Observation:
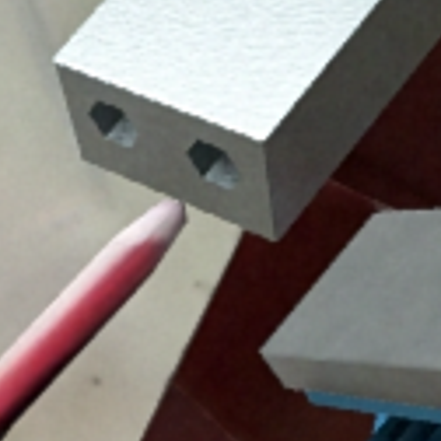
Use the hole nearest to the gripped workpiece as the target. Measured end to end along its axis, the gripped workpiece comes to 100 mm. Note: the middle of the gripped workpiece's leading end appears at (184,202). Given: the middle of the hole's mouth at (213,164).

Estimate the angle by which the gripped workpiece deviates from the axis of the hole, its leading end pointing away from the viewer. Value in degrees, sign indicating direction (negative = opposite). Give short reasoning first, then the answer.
Leading end at (184,202)
30 mm back along its center line: (70,324)
If it were straight, that would be at (74,335)
The difference has a component of 5.6 px toward the viewer
At about 2.36 px/mm, that's 5.6 / 2.36 = 2.4 mm
Its rear end leans asin(2.4 / 30) = 5° that way, so its leading end points away from the viewer
So: 5
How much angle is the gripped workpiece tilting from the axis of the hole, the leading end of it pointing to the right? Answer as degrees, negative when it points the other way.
3
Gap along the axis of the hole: 8.8 mm
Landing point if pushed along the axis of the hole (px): (215,164)
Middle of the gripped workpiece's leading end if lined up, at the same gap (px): (182,201)
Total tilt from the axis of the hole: 5°
